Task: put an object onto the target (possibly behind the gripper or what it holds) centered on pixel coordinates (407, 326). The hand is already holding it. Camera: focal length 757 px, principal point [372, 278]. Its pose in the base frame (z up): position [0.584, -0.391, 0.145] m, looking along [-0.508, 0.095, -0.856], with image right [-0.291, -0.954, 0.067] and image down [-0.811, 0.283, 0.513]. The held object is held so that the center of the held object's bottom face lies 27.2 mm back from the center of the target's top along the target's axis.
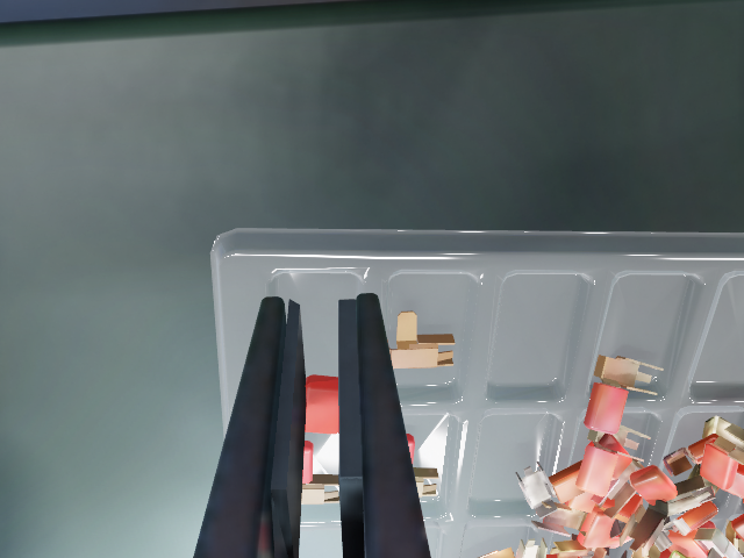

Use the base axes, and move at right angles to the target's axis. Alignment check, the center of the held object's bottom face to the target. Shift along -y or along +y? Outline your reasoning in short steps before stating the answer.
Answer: Move right ≈ 18.6 mm, along [-0.21, -0.98, 0.00]
Move farther from the camera ≈ 5.2 mm, along [-0.98, 0.21, 0.00]
y: 18.6 × -0.98 + 5.2 × 0.21 = -17.1 mm
Answer: -y
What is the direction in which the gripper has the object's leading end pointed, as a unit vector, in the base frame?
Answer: [0.01, -0.03, -1.00]
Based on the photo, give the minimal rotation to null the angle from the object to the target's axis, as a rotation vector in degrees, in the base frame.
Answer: [2, 1, 0]
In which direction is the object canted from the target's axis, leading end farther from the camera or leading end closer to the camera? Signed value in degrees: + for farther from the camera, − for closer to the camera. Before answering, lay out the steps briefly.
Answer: Leading end at [323, 395]
10 mm back along its center line: [322, 432]
If it were straight, that would be at [324, 432]
The difference has a component of 0.6 px farther from the camera
At about 4.23 px/mm, that's 0.6 / 4.23 = 0.1 mm
Its rear end leans asin(0.1 / 10) = 1° that way, so its leading end points closer to the camera
Answer: -1
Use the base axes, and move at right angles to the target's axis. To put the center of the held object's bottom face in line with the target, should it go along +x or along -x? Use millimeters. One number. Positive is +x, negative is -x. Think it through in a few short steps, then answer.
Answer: Move right ≈ 18.6 mm, along [-0.21, -0.98, 0.00]
Move farther from the camera ≈ 5.2 mm, along [-0.98, 0.21, 0.00]
x: 18.6 × -0.21 + 5.2 × -0.98 = -9.0 mm
Answer: -9.0
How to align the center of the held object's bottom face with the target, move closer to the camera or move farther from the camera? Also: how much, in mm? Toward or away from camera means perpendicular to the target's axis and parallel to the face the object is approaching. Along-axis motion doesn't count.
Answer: Farther, 5.2 mm
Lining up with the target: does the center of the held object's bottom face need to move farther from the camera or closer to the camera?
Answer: Farther
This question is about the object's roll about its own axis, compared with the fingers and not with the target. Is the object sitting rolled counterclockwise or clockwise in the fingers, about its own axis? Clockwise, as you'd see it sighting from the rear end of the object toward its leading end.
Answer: Clockwise
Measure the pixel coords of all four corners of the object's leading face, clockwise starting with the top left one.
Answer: [305, 371], [348, 375], [340, 419], [299, 416]
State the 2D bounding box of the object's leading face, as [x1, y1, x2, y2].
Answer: [299, 371, 348, 419]
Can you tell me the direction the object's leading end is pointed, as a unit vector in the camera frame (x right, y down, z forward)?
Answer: [-0.04, -0.53, 0.85]
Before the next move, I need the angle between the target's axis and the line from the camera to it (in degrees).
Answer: 35°
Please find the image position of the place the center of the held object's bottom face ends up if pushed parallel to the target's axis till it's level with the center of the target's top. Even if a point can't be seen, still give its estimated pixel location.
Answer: [322, 316]
